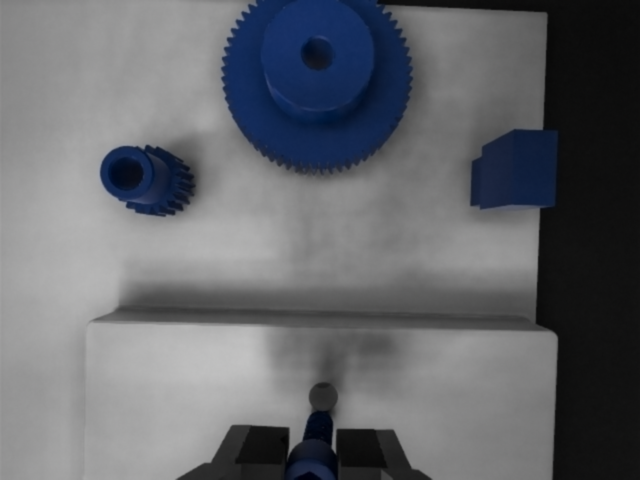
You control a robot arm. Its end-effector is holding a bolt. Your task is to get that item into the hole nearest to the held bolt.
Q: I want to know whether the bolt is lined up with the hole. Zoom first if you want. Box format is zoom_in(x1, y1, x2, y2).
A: zoom_in(220, 300, 400, 480)
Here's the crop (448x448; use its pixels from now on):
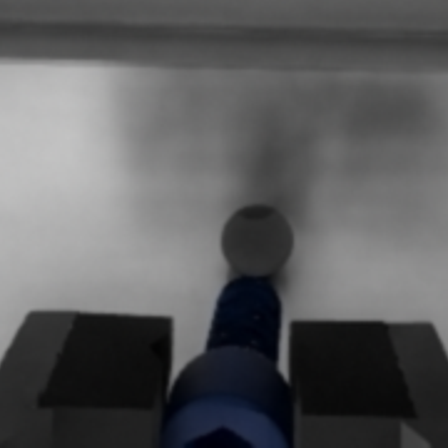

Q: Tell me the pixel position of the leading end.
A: x=249, y=307

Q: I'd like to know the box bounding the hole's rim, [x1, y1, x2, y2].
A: [221, 205, 293, 276]

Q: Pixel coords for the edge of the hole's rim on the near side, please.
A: x=255, y=205

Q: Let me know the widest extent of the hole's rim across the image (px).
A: 71 px

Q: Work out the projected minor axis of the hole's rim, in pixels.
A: 69 px

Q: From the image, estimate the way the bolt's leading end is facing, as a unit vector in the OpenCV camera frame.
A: [0.08, 0.09, 0.99]

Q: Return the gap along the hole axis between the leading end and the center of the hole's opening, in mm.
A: 1.4 mm

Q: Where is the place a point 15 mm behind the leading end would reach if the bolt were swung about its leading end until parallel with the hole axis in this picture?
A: x=252, y=397

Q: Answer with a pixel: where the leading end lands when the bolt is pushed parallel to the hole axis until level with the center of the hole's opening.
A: x=249, y=301

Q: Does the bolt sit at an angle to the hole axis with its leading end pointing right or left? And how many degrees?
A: Right, 6°

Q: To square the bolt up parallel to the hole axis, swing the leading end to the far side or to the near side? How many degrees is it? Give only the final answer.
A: Near side, 6°

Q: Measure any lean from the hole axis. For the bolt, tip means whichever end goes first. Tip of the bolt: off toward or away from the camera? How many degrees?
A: Away, 6°

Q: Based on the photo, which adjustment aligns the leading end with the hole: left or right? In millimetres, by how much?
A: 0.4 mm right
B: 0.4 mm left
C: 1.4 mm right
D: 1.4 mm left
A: C

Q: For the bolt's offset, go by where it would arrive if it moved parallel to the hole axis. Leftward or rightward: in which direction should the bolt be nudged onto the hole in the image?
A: Rightward

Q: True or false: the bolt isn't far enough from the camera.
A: False

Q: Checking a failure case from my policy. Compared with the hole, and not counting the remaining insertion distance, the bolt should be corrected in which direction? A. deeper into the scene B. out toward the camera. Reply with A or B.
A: B
